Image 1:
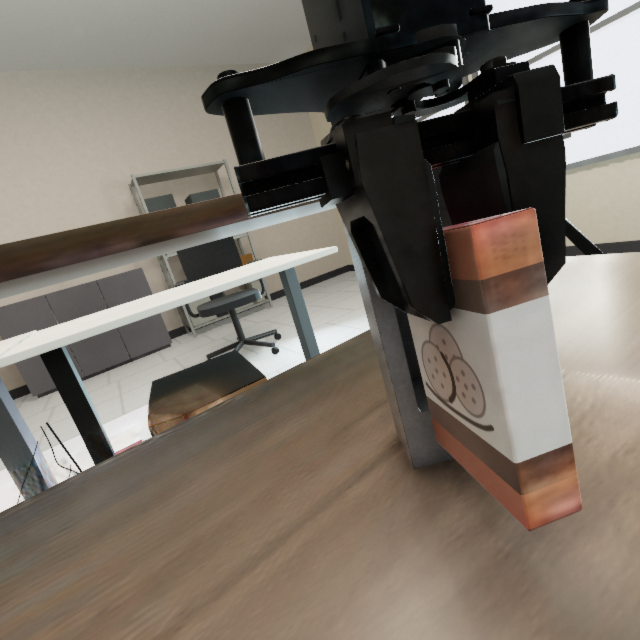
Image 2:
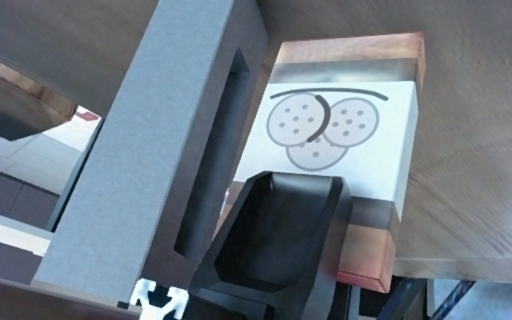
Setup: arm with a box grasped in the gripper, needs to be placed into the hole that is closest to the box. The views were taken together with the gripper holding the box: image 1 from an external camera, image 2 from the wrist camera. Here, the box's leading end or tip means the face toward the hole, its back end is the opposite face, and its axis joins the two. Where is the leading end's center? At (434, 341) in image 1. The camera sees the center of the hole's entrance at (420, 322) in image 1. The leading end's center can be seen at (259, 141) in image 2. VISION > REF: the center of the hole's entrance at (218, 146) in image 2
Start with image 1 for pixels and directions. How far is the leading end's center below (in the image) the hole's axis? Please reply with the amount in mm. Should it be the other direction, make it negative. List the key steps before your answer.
Leading end at (434, 341), hole at (420, 322)
Gap along the axis ≈ 14.4 mm
Pushed straight in, it lands at (421, 330)
Its miss has a component of 8.0 px down in the image
Scale that way ≈ 2.47 px/mm
Offset = 8.0 / 2.47 = 3.2 mm
Answer: 3.2

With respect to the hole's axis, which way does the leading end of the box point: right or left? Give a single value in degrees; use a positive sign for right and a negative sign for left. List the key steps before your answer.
Leading end at (434, 341)
30 mm back along its center line: (487, 363)
If it were straight, that would be at (473, 376)
The difference has a component of 13.0 px right
At about 3.62 px/mm, that's 13.0 / 3.62 = 3.6 mm
Its back end leans asin(3.6 / 30) = 7° that way, so its leading end points left
Answer: -7

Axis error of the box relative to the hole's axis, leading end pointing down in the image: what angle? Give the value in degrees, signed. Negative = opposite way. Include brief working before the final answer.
Leading end at (434, 341)
30 mm back along its center line: (487, 363)
If it were straight, that would be at (473, 376)
The difference has a component of 11.5 px up in the image
At about 3.46 px/mm, that's 11.5 / 3.46 = 3.3 mm
Its back end leans asin(3.3 / 30) = 6° that way, so its leading end points down in the image
Answer: 6

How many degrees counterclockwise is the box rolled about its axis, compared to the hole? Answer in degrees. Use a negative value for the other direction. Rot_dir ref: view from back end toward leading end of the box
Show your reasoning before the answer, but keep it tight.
Across its leading end, its midline runs from (411, 235) to (455, 436)
Matched to the hole, that would run from (409, 236) to (457, 436)
So it's rolled about 1° clockwise
Answer: -1

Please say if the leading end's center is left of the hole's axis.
no

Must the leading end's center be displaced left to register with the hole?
yes
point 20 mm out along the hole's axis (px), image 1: (438, 337)
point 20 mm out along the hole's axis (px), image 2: (273, 151)
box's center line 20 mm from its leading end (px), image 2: (316, 144)
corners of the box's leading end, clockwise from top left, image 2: (282, 39), (296, 68), (234, 257), (209, 241)
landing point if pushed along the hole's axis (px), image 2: (220, 138)
